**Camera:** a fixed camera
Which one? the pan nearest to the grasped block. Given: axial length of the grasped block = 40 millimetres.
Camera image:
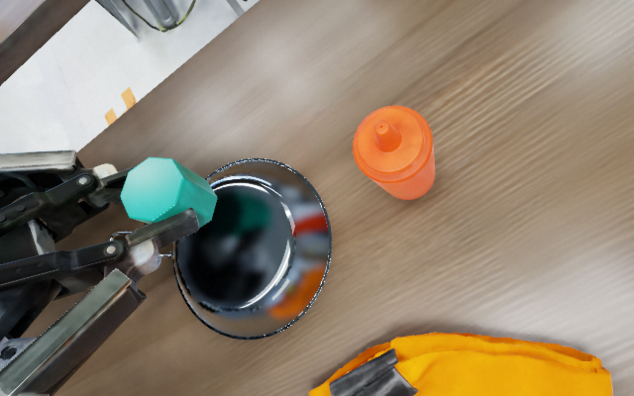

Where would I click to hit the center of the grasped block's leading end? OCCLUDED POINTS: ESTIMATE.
(190, 205)
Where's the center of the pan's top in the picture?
(228, 243)
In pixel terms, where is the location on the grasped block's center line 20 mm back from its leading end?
(172, 197)
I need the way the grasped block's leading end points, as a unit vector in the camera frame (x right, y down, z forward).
[0.20, 0.27, 0.94]
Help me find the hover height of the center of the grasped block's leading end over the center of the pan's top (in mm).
18.7
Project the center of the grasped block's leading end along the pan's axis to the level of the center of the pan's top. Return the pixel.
(207, 209)
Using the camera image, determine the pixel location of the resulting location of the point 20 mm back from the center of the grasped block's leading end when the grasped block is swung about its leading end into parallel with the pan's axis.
(168, 200)
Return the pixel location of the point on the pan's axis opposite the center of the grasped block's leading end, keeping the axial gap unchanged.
(212, 242)
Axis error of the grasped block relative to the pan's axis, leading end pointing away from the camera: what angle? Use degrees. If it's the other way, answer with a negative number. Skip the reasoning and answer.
+6
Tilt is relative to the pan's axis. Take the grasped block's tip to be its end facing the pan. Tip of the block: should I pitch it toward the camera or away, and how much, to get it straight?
Toward, 6°
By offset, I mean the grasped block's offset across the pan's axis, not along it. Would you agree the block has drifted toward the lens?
No
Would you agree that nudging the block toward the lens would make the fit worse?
No
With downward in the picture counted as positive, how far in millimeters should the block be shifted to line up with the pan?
+21.4 mm
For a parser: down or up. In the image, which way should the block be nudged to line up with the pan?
down
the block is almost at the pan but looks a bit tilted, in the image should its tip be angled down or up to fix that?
its tip should be angled up.
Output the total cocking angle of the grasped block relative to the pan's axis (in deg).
9
